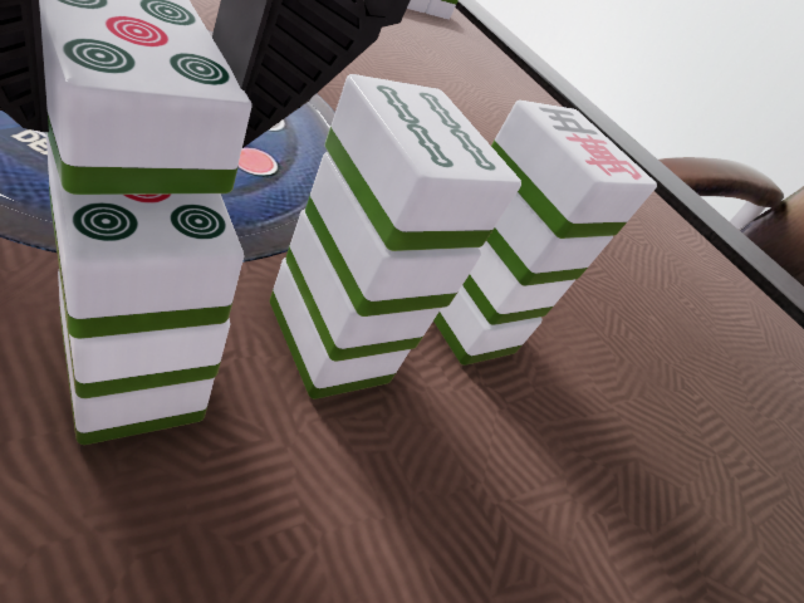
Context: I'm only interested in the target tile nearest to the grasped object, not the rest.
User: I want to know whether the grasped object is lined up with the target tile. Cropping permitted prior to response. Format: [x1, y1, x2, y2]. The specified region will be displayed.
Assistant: [0, 0, 430, 430]
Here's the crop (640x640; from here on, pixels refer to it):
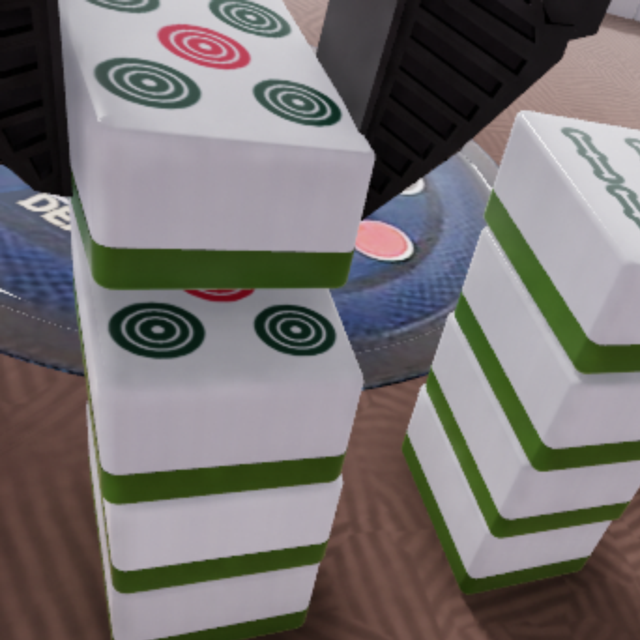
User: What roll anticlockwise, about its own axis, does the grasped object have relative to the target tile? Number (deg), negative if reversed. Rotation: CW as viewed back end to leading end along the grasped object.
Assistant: +4
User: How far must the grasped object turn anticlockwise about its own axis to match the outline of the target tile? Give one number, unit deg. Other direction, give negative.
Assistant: -4
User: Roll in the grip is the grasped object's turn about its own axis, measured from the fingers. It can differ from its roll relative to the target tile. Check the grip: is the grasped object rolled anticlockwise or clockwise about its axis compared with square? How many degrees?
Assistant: anticlockwise, 5°
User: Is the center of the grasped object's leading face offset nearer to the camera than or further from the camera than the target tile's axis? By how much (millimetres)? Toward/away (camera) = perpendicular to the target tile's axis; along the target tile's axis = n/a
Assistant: further, 15.7 mm
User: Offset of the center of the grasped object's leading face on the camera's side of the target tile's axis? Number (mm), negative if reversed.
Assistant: -15.7
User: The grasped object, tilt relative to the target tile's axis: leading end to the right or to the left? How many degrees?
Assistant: left, 1°
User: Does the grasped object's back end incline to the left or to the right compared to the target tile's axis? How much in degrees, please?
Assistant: right, 1°
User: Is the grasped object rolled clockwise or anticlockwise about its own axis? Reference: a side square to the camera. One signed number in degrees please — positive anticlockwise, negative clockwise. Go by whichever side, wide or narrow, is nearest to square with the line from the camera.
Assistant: +14
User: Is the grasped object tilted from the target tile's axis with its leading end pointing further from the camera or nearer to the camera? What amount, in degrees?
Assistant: further, 1°
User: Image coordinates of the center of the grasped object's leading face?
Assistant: (194, 195)
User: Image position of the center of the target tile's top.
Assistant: (214, 276)
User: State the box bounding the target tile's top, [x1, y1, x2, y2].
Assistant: [65, 175, 369, 392]
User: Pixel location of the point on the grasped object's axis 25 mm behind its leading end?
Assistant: (204, 46)
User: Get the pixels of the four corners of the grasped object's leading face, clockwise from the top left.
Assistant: (40, 99), (264, 124), (350, 292), (95, 295)
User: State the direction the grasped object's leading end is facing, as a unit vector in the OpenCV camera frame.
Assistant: [-0.39, 0.66, 0.65]
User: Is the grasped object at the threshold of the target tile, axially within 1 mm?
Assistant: no
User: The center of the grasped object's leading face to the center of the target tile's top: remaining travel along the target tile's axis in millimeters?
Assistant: 4.1 mm
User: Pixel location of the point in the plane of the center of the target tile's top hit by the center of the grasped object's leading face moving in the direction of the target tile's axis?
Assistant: (193, 216)
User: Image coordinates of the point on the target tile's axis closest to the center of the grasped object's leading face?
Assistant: (216, 255)
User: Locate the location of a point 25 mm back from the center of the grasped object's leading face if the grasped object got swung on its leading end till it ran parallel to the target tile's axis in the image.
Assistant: (202, 44)
